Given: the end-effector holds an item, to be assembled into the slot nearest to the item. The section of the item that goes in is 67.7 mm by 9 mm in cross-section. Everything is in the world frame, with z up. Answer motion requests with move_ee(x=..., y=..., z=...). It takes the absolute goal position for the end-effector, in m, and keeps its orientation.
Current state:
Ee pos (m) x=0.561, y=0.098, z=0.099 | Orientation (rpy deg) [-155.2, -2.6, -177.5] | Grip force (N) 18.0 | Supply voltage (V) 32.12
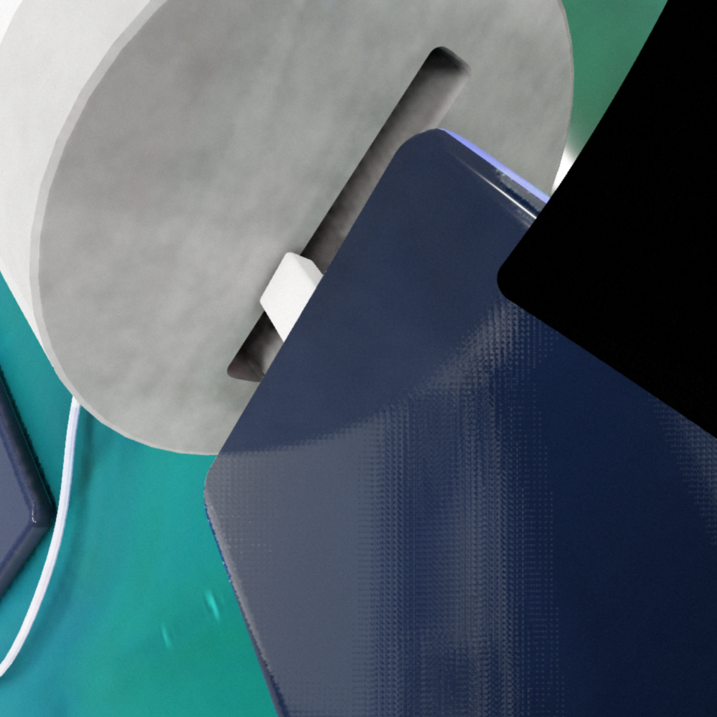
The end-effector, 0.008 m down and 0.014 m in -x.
move_ee(x=0.547, y=0.098, z=0.091)
